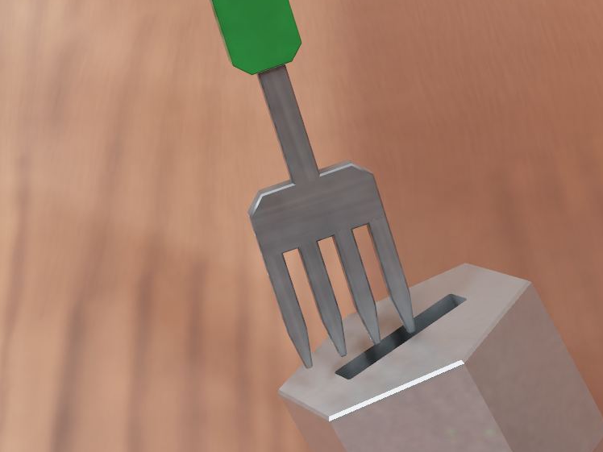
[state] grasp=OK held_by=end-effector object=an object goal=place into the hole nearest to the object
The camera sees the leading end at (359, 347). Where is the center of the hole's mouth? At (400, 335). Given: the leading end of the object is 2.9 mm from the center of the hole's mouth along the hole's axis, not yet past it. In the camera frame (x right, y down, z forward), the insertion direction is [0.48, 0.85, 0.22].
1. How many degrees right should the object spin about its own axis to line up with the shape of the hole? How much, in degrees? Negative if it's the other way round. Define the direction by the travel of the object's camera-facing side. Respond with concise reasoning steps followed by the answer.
Across its leading end, its midline runs from (303, 367) to (414, 328)
Matched to the hole, that would run from (307, 371) to (410, 324)
So it's rolled about 14° left
Final answer: 14
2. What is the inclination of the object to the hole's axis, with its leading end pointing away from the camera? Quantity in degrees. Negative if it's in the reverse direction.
1
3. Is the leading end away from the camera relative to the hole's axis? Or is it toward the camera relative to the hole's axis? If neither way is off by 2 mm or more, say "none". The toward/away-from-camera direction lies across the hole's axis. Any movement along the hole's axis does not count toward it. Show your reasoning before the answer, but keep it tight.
Leading end at (359, 347), hole at (400, 335)
Gap along the axis ≈ 2.9 mm
Pushed straight in, it lands at (366, 361)
Its miss has a component of 6.2 px toward the camera
Scale that way ≈ 2.02 px/mm
Offset = 6.2 / 2.02 = 3.1 mm
Final answer: Toward
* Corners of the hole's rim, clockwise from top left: (333, 372), (450, 293), (468, 299), (349, 380)
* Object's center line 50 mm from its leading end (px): (273, 76)
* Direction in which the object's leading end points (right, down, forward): [0.30, 0.92, 0.24]
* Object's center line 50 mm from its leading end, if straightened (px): (220, 98)
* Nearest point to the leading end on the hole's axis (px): (393, 322)
